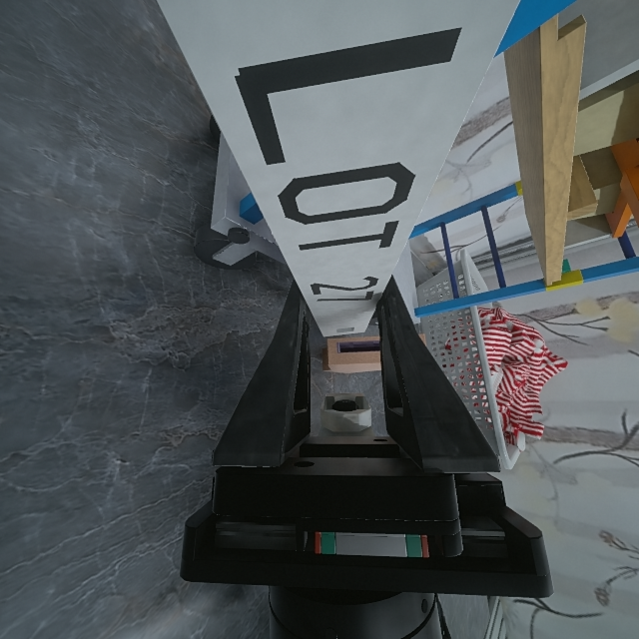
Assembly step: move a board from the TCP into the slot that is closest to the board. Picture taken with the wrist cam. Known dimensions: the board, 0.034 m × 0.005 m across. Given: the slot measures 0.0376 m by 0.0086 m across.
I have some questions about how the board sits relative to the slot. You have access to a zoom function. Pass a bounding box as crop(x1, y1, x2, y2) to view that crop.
crop(270, 230, 410, 370)
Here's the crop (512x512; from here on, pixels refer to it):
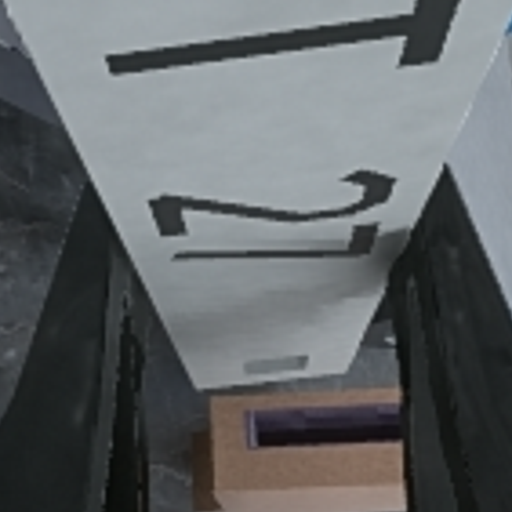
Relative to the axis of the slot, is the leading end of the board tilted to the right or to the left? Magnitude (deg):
Left, 1 degree
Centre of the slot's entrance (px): [333, 425]
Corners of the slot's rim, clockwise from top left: [250, 411], [414, 403], [417, 440], [252, 447]
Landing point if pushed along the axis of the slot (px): [270, 381]
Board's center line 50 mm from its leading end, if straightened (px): [263, 301]
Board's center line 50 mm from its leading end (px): [269, 323]
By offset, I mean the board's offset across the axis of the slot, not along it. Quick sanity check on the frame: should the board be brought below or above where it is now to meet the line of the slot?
Below
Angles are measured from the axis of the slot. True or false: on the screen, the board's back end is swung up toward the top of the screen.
False
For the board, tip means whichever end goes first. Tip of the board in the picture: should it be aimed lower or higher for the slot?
lower
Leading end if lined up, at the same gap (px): [335, 416]
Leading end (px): [269, 370]
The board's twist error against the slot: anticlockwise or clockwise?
The twist error is anticlockwise.
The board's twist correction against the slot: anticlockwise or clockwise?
The twist correction is clockwise.
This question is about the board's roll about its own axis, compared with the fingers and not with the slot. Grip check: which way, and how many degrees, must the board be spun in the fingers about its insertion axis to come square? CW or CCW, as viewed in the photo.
CW 5°
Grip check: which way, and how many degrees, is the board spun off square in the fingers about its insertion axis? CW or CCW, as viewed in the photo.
CCW 5°
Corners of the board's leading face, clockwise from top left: [193, 368], [343, 351], [346, 372], [195, 389]
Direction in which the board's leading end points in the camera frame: [0.09, 0.21, 0.97]
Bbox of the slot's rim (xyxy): [250, 403, 417, 447]
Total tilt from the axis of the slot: 5 degrees
